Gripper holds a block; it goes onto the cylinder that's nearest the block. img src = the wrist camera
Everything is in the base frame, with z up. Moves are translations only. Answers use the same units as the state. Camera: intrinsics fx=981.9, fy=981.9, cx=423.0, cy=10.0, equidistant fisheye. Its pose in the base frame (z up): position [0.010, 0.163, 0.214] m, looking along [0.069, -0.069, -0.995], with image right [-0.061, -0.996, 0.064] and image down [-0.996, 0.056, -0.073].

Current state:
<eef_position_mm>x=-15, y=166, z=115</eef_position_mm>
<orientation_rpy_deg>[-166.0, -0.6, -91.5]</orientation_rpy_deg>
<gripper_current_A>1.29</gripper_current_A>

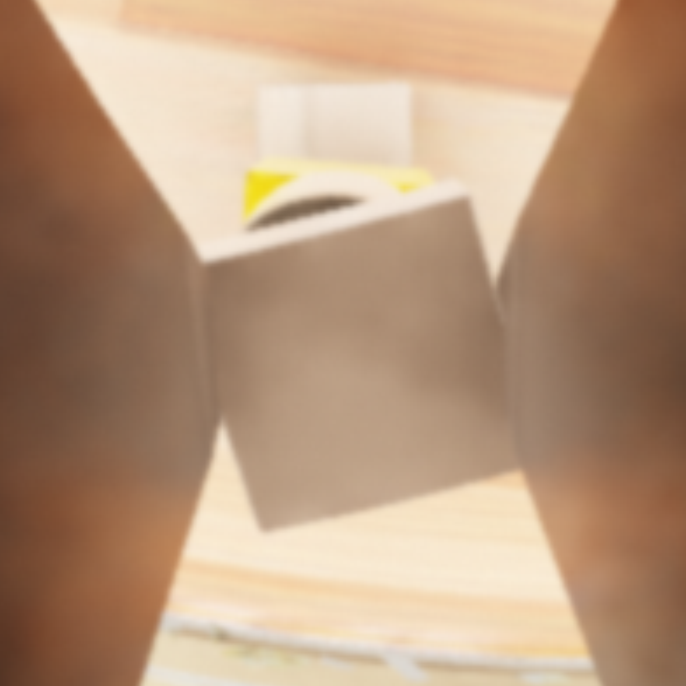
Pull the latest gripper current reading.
1.29 A
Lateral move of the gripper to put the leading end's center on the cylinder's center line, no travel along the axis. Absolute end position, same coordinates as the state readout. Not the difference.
x=-14, y=169, z=115
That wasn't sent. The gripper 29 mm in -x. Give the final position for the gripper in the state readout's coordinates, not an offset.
x=-44, y=166, z=115
